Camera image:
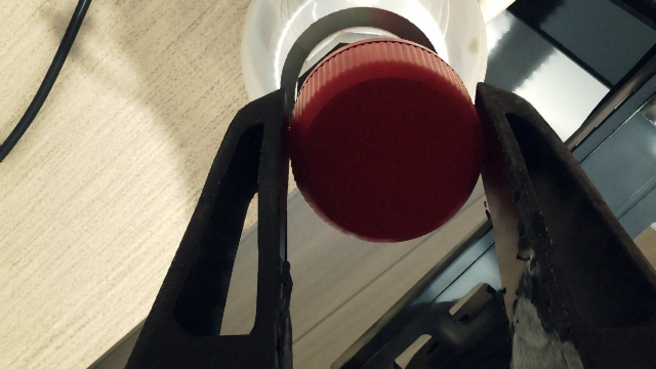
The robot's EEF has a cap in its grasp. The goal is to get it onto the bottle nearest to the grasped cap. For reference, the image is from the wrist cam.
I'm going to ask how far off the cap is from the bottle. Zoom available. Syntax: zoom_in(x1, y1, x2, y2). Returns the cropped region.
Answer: zoom_in(200, 0, 550, 350)
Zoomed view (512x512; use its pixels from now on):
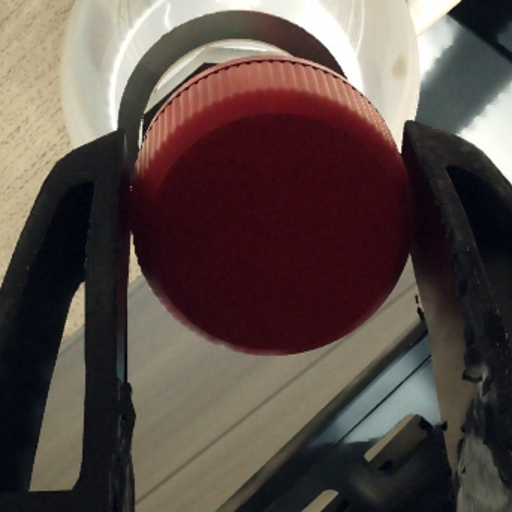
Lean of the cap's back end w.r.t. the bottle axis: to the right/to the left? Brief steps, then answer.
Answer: Leading end at (265, 184)
10 mm back along its center line: (270, 213)
If it were straight, that would be at (267, 208)
The difference has a component of 3.7 px to the right
At about 9.18 px/mm, that's 3.7 / 9.18 = 0.4 mm
Its back end leans asin(0.4 / 10) = 2° that way, so its leading end points to the left
Answer: Right
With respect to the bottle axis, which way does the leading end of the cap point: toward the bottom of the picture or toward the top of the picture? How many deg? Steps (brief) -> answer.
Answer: Leading end at (265, 184)
10 mm back along its center line: (270, 213)
If it were straight, that would be at (267, 208)
The difference has a component of 4.9 px toward the bottom of the picture
At about 8.82 px/mm, that's 4.9 / 8.82 = 0.6 mm
Its back end leans asin(0.6 / 10) = 3° that way, so its leading end points toward the top of the picture
Answer: Up, 3°
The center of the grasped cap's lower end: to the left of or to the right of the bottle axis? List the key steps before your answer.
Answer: Leading end at (265, 184), bottle at (236, 161)
Gap along the axis ≈ 6.7 mm
Pushed straight on, it lands at (264, 170)
Its miss has a component of 28.1 px to the right
Scale that way ≈ 8.1 px/mm
Offset = 28.1 / 8.1 = 3.5 mm
Answer: Right
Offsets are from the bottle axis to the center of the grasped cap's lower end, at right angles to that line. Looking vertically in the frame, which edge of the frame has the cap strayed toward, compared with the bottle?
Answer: The bottom edge
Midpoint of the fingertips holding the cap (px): (266, 167)
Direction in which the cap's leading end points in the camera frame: [0.01, -0.39, 0.92]
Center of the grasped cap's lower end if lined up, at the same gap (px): (236, 175)
